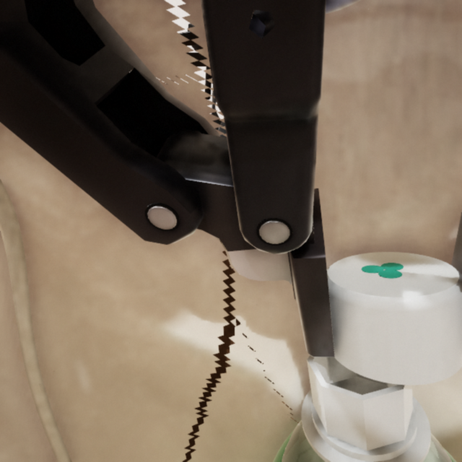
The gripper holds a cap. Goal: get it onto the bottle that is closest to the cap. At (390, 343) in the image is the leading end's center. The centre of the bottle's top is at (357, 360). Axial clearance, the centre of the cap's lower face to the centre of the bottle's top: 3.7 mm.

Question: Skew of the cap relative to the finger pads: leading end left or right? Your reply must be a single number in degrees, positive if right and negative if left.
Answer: -1
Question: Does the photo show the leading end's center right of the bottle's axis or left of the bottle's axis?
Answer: Right
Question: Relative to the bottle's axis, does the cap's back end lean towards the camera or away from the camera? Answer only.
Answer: Away
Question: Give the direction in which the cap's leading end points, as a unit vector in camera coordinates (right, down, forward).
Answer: [0.14, 0.96, 0.24]
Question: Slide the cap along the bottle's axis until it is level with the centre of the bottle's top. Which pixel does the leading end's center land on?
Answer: (391, 355)
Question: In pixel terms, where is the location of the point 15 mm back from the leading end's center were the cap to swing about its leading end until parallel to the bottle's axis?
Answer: (388, 289)
